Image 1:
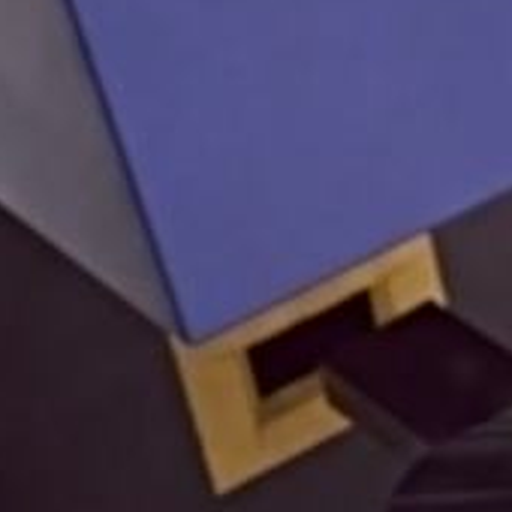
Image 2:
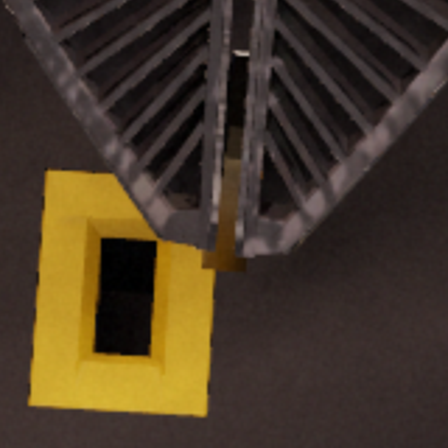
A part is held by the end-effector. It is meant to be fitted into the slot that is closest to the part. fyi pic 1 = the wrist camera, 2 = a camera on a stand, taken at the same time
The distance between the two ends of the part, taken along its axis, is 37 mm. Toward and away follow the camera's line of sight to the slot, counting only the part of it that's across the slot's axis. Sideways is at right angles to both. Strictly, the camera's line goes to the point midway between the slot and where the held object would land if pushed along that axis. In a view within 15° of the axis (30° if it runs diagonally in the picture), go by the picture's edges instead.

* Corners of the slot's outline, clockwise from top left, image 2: [92, 222], [168, 226], [158, 360], [82, 356]
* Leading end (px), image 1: [379, 350]
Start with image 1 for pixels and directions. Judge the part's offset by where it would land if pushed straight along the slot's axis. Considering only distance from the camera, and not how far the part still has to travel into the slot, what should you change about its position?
Move it farther from the camera
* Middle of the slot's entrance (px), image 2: [125, 291]
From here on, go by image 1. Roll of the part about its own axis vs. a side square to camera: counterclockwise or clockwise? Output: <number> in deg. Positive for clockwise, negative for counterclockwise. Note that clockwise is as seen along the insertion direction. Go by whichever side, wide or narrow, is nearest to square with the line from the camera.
35
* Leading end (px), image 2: [228, 215]
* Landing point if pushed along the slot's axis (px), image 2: [223, 285]
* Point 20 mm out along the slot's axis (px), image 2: [127, 213]
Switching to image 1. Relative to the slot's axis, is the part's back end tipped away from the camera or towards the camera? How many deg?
2 degrees away
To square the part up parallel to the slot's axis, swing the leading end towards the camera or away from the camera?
Away
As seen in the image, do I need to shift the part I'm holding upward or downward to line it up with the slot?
downward
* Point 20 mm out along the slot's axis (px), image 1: [427, 451]
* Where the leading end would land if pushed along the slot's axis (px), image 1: [284, 265]
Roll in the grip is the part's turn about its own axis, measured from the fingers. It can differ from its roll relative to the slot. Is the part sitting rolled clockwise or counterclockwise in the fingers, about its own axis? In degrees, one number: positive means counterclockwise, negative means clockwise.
-1
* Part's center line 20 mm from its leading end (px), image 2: [234, 151]
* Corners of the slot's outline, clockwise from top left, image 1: [239, 351], [382, 280], [399, 350], [259, 422]
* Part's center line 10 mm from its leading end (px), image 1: [447, 397]
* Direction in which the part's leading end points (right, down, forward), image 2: [-0.02, 0.34, 0.94]
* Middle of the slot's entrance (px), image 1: [321, 350]
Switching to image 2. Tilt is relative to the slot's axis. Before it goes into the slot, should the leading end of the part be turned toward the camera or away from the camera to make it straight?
toward
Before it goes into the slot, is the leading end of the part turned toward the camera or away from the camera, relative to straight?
away
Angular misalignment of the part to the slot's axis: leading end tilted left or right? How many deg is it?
0 degrees
